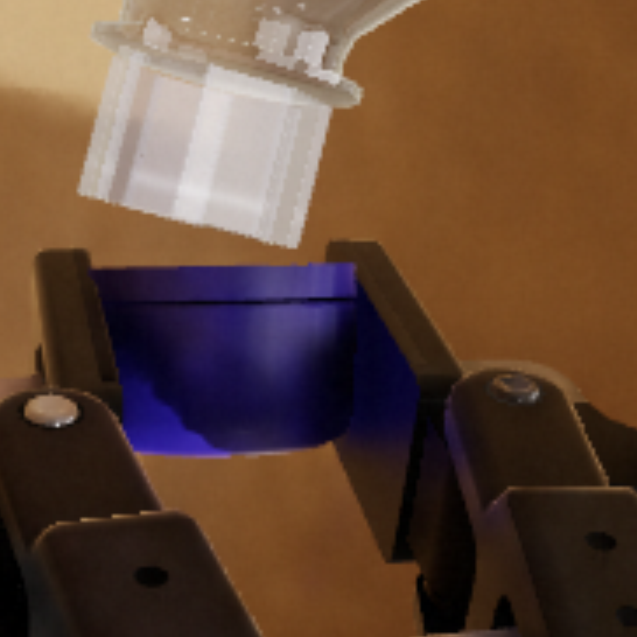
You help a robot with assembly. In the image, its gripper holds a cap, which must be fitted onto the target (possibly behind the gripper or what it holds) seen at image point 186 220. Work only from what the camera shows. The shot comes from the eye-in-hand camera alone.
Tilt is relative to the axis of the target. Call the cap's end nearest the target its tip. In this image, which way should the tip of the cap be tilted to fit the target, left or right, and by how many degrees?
Right, 15 degrees

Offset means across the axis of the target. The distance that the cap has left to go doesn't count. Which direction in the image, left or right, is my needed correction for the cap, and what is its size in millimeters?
Left, 4.9 mm

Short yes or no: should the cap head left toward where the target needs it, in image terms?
Yes
